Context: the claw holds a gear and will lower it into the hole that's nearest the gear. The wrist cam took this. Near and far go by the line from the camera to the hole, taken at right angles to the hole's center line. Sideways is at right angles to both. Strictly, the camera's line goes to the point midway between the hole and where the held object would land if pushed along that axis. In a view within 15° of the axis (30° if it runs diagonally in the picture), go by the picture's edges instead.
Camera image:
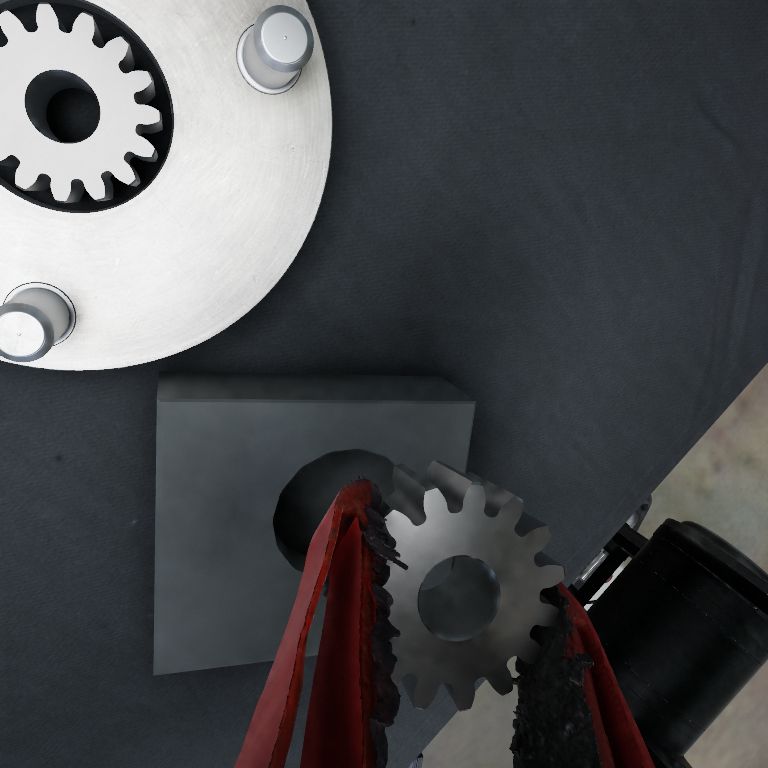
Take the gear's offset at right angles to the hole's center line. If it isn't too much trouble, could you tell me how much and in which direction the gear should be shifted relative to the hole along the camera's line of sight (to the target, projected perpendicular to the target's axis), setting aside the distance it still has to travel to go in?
14 mm away from the camera
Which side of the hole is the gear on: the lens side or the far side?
the lens side
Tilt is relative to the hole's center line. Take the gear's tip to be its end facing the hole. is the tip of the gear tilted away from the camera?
yes
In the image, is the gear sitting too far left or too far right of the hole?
Right
